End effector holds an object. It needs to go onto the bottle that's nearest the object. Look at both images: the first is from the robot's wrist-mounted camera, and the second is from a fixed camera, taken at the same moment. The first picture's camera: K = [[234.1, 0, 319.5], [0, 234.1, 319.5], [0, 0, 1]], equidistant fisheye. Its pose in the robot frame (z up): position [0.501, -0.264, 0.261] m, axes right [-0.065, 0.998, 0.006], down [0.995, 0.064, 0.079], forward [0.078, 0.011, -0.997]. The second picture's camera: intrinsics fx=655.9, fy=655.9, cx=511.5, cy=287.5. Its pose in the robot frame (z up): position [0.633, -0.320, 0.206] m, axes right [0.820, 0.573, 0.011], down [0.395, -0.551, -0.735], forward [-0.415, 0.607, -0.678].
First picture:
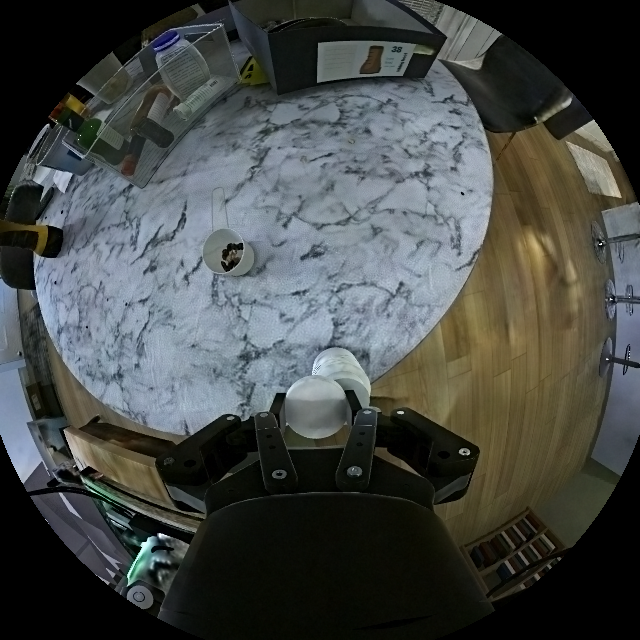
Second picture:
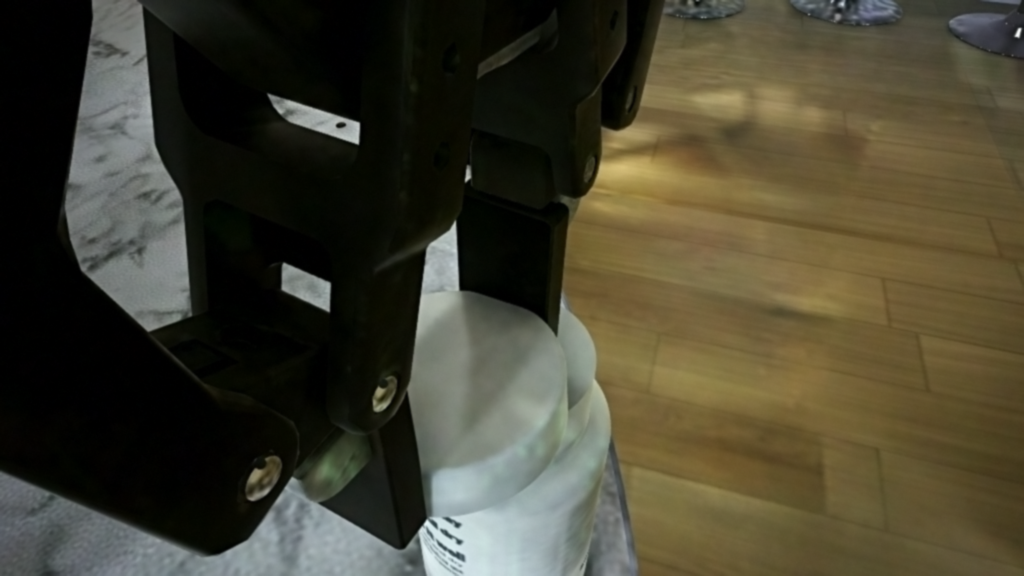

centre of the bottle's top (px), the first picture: x=343, y=402
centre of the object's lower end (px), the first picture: x=316, y=404
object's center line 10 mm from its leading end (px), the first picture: x=315, y=409
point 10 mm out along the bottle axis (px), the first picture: x=345, y=408
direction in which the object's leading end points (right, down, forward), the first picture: [-0.01, 0.01, 1.00]
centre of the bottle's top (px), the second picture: x=506, y=353
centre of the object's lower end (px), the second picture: x=450, y=412
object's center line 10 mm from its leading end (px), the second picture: x=444, y=379
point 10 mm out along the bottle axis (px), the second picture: x=506, y=322
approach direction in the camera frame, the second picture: [-0.01, 0.73, 0.68]
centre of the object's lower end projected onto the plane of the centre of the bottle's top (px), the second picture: x=451, y=420
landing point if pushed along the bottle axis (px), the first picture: x=316, y=403
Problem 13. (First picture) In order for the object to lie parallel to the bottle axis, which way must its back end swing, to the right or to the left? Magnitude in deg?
left, 1°
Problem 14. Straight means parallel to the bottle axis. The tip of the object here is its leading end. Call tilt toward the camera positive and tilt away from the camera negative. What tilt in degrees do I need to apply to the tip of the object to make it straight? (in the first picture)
+5°
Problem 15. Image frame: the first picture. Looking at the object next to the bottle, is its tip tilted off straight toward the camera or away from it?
Its tip is tilted off away from the camera.
